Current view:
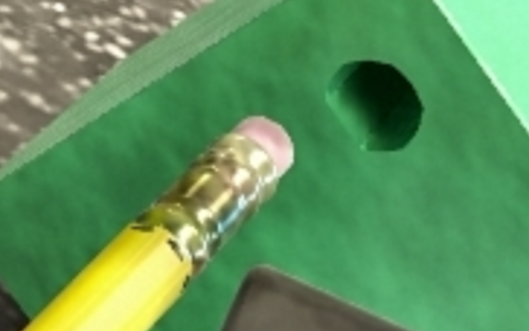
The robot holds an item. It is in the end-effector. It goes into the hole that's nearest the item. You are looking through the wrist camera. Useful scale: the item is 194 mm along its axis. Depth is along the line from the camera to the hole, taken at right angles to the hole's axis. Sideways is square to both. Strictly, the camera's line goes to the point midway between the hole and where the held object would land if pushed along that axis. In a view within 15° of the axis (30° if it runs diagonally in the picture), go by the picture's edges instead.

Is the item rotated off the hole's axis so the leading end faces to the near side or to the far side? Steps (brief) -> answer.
Leading end at (267, 141)
20 mm back along its center line: (156, 257)
If it were straight, that would be at (174, 238)
The difference has a component of 28.2 px to the far side
At about 8.79 px/mm, that's 28.2 / 8.79 = 3.2 mm
Its tail end leans asin(3.2 / 20) = 9° that way, so its leading end points to the near side
=> near side
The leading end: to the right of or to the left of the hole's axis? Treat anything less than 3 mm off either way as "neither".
left
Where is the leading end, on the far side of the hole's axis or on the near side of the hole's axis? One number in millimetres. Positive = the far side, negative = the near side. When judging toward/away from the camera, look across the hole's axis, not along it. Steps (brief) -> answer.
Leading end at (267, 141), hole at (373, 106)
Gap along the axis ≈ 7.2 mm
Pushed straight in, it lands at (298, 109)
Its miss has a component of 53.5 px to the far side
Scale that way ≈ 8.67 px/mm
Offset = 53.5 / 8.67 = 6.2 mm
=> 6.2
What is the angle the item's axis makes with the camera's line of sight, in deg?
45
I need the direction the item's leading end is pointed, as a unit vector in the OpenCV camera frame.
[0.54, -0.49, 0.68]
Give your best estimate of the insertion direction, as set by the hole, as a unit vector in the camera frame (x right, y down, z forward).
[0.46, -0.40, 0.79]
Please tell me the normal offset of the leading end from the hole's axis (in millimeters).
7.9
